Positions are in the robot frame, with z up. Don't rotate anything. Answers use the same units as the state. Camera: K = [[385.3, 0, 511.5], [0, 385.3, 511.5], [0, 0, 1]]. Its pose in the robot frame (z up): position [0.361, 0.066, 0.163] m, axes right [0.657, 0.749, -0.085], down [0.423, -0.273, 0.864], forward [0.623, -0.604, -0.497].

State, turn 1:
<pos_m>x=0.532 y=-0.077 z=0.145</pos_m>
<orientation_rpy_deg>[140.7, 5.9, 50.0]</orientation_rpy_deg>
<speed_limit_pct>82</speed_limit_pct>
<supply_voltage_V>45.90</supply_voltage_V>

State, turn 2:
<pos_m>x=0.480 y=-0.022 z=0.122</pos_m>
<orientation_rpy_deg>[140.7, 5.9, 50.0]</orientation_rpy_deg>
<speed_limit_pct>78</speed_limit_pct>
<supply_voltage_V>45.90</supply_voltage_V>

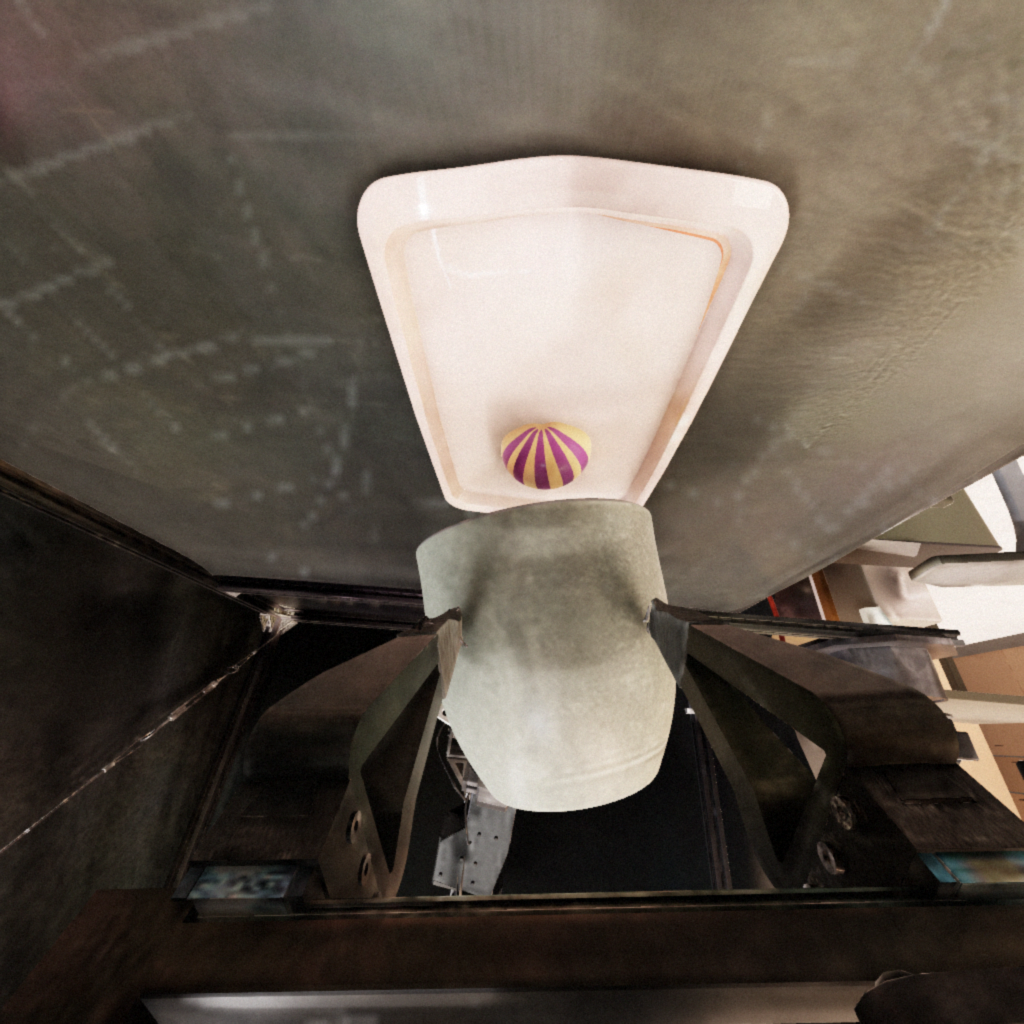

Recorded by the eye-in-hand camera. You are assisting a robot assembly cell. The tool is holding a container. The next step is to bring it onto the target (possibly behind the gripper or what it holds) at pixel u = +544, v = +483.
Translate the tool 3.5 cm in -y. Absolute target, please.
x=0.480 y=-0.057 z=0.122
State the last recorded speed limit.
78%
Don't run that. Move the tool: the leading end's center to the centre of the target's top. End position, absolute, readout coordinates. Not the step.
x=0.484 y=-0.020 z=0.083
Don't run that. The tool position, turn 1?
x=0.532 y=-0.077 z=0.145
